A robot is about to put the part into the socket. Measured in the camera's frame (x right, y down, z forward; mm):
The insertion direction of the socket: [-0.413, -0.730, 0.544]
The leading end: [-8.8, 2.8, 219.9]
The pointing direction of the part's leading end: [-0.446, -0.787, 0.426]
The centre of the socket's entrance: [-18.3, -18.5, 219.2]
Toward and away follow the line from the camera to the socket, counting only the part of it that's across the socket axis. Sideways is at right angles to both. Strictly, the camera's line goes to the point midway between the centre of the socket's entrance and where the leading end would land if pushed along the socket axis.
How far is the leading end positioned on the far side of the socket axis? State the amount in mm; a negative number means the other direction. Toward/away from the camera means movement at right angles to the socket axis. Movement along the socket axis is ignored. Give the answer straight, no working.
13.3

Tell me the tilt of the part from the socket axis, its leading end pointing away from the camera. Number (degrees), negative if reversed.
-8

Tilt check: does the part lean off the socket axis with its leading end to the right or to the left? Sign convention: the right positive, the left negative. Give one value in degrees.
0
